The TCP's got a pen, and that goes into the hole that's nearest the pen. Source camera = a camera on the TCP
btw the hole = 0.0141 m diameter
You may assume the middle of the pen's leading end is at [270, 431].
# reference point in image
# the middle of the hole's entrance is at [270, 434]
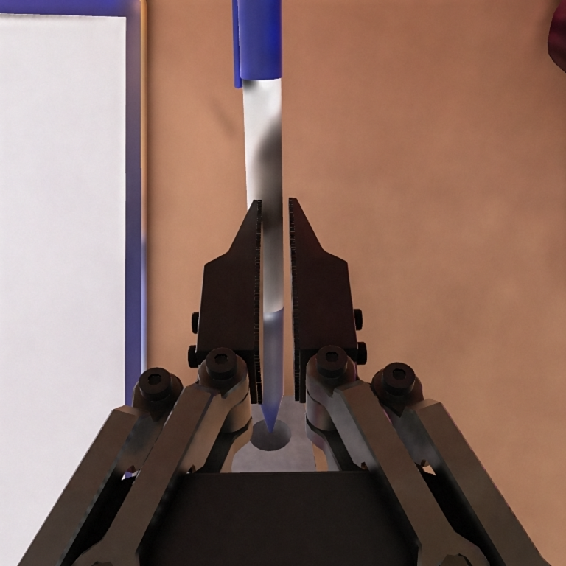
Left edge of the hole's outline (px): [248, 435]
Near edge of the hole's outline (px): [270, 451]
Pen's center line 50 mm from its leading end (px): [267, 297]
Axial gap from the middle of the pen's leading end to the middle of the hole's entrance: 1.5 mm
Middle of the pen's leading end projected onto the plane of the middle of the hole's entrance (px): [270, 434]
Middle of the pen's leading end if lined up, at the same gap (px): [270, 431]
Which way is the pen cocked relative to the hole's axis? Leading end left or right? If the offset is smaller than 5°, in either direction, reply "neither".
neither
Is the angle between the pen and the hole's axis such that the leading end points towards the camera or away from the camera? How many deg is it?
Towards, 9°
